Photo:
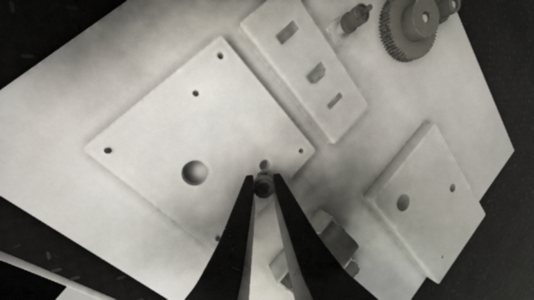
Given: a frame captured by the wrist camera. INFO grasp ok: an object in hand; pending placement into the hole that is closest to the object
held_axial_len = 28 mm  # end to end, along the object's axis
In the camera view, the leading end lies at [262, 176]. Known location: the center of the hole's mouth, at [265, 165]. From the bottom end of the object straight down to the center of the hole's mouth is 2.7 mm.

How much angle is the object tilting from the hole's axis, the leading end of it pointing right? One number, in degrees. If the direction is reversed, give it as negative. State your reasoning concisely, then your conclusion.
Leading end at [262, 176]
20 mm back along its center line: [263, 184]
If it were straight, that would be at [271, 183]
The difference has a component of 7.5 px left
At about 1.49 px/mm, that's 7.5 / 1.49 = 5.0 mm
Its rear end leans asin(5.0 / 20) = 14° that way, so its leading end points right
Answer: 14

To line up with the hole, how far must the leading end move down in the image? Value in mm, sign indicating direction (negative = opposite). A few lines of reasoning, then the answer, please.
Leading end at [262, 176], hole at [265, 165]
Gap along the axis ≈ 2.7 mm
Pushed straight in, it lands at [261, 175]
Its miss has a component of 9.6 px down in the image
Scale that way ≈ 1.3 px/mm
Offset = 9.6 / 1.3 = 7.4 mm
Answer: -7.4

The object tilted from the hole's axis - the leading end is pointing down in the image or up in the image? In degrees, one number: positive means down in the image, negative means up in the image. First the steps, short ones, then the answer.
Leading end at [262, 176]
20 mm back along its center line: [263, 184]
If it were straight, that would be at [271, 183]
The difference has a component of 0.8 px down in the image
At about 1.52 px/mm, that's 0.8 / 1.52 = 0.5 mm
Its rear end leans asin(0.5 / 20) = 1° that way, so its leading end points up in the image
Answer: -1
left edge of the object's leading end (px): [256, 176]
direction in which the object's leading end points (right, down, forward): [-0.06, -0.12, 0.99]
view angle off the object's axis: 15°
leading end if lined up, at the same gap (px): [266, 166]
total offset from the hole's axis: 8.0 mm
